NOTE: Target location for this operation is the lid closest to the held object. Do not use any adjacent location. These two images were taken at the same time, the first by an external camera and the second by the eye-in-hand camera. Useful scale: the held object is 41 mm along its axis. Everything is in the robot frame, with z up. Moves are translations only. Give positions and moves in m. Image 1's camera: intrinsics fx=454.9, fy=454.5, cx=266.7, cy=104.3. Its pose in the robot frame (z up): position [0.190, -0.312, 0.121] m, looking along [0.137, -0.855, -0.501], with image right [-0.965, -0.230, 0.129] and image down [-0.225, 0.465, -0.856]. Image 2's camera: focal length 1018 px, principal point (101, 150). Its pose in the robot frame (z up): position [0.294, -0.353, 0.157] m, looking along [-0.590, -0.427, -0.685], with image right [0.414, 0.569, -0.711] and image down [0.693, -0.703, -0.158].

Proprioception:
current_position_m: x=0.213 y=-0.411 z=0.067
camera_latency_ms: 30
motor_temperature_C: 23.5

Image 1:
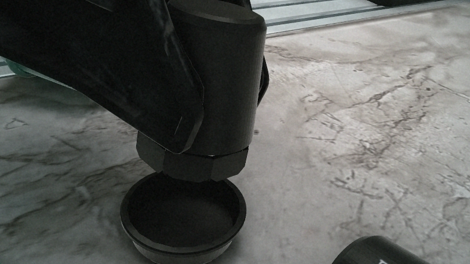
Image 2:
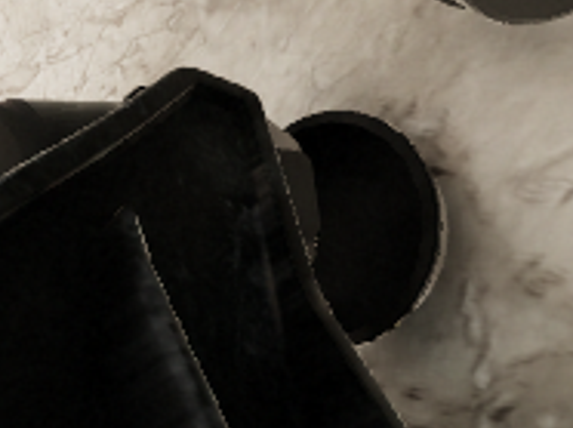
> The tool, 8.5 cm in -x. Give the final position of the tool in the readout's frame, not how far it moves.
x=0.128 y=-0.411 z=0.067
